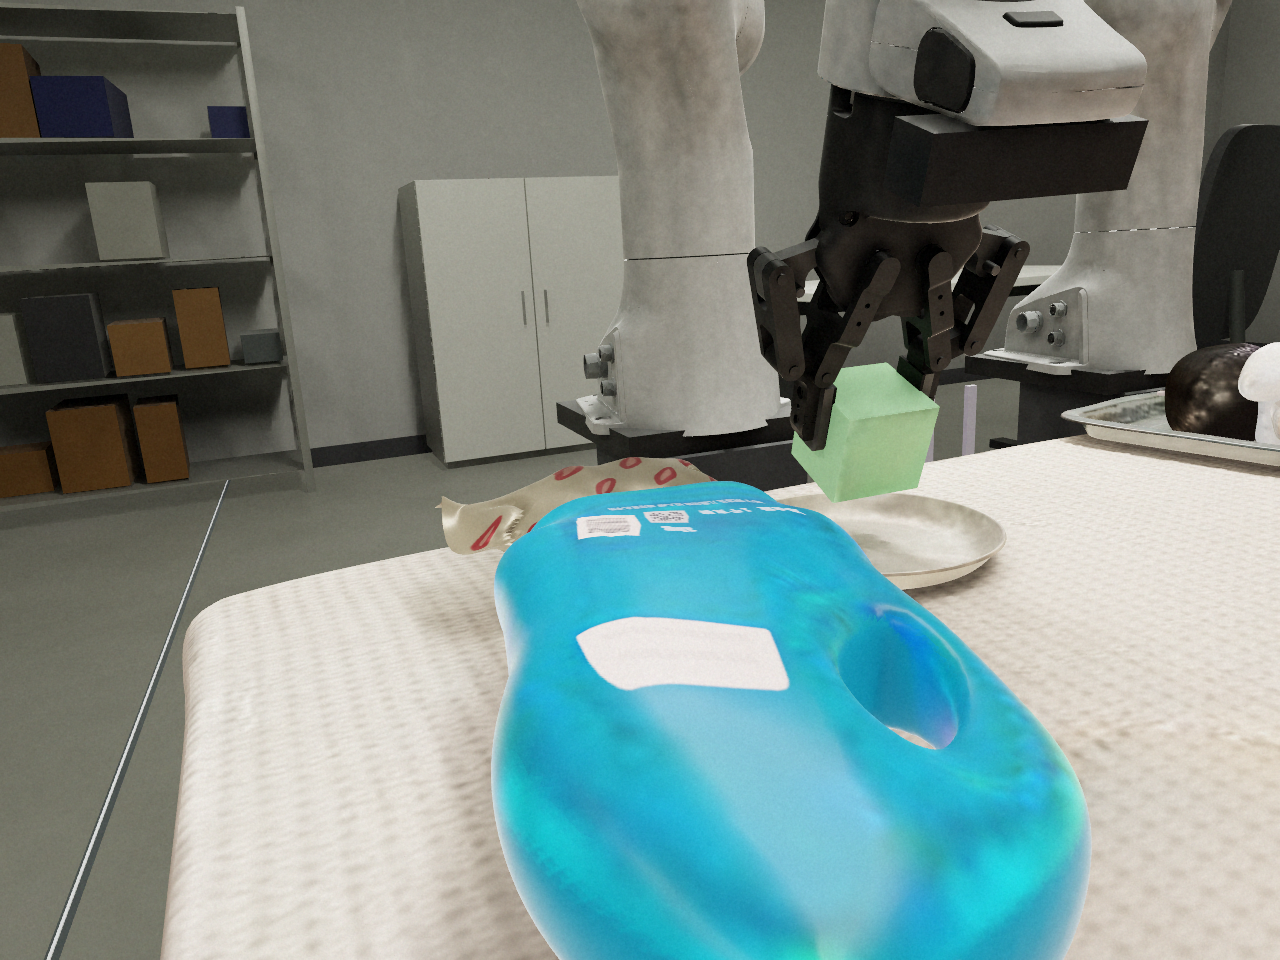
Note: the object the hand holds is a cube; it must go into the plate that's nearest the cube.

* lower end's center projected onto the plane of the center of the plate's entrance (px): (852, 516)
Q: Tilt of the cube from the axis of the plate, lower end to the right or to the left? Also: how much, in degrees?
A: 8.7° left
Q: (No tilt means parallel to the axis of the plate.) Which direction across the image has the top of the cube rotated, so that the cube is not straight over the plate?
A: Right
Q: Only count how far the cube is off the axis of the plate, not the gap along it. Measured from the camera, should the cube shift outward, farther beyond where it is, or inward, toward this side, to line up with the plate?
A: Inward
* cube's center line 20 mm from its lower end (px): (858, 438)
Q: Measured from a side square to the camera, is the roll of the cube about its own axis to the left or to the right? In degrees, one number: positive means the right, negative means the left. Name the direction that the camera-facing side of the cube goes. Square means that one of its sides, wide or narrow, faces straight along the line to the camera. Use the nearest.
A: +34.3
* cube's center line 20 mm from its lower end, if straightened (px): (853, 434)
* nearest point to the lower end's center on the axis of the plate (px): (862, 479)
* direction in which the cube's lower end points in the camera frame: [-0.03, 0.83, 0.56]
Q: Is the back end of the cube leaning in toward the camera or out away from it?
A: toward
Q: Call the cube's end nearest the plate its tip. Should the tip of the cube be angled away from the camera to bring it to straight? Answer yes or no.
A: no
